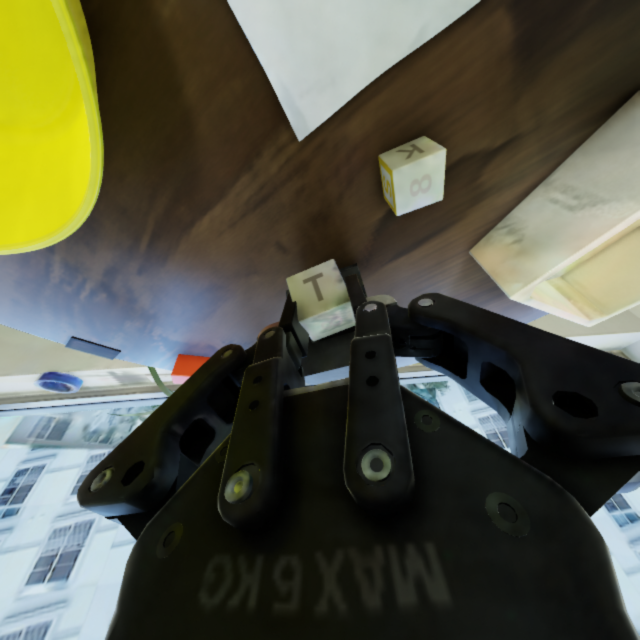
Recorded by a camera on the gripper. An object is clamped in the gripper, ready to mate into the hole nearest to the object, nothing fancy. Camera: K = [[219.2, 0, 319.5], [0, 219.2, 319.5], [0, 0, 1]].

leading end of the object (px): (328, 313)
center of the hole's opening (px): (331, 312)
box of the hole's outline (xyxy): [305, 283, 363, 343]
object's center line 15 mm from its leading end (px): (322, 302)
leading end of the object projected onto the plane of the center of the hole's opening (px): (330, 317)
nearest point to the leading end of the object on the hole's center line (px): (329, 308)
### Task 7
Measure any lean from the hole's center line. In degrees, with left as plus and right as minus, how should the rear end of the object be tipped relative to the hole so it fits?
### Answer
+4.8°
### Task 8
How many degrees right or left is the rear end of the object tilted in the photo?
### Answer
4.8° right.
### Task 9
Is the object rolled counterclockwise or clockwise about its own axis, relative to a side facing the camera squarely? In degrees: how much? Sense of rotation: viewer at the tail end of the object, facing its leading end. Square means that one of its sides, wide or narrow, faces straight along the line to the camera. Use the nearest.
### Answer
clockwise, 4.4°
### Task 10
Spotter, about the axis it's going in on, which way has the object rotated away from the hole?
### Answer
Counterclockwise
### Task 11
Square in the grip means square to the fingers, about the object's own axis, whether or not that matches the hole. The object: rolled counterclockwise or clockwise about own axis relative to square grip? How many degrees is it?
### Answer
counterclockwise, 8.6°
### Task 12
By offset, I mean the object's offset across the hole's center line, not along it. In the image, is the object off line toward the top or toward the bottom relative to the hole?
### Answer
Toward the bottom
